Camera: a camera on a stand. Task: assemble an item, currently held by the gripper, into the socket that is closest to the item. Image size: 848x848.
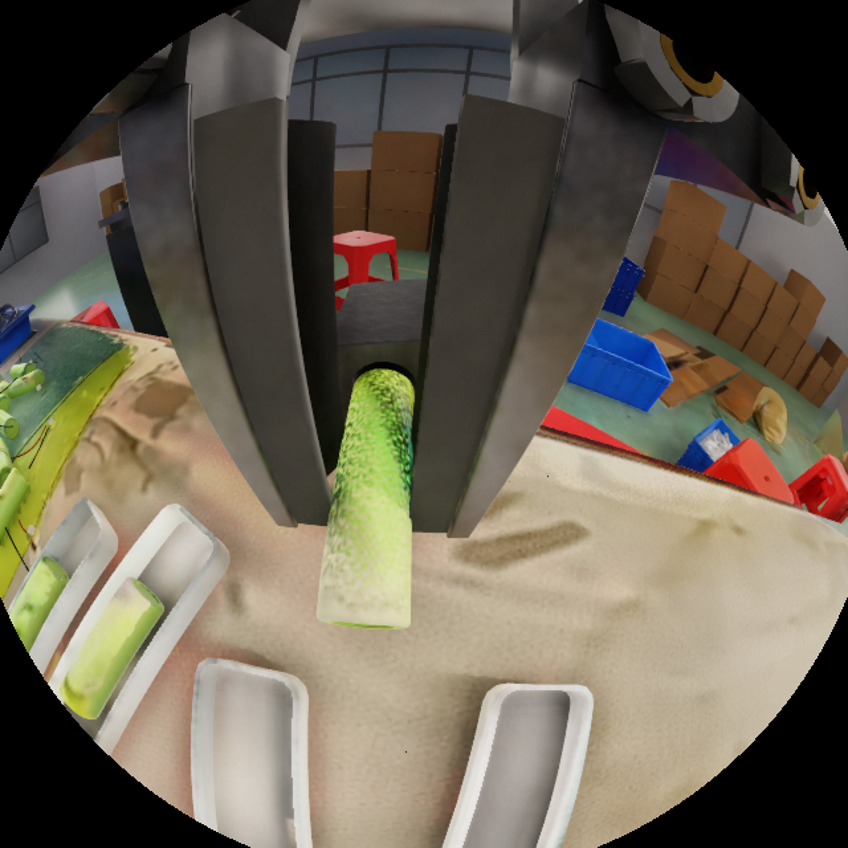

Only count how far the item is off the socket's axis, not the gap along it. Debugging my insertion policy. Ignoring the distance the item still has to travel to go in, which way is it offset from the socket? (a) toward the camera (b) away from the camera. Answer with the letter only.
a
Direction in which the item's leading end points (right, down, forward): [-0.01, -0.75, 0.66]
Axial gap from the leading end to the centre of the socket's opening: 4 mm
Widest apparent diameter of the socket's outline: 66 px
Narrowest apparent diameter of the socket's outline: 50 px

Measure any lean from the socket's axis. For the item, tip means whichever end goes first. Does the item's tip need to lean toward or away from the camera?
It needs to lean away from the camera.

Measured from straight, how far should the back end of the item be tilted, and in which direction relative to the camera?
3°, toward the camera
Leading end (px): (383, 390)
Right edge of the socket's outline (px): (417, 391)
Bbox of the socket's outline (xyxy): [351, 361, 417, 412]
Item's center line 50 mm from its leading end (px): (363, 613)
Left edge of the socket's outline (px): (351, 385)
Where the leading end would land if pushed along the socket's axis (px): (384, 380)
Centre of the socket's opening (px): (384, 388)
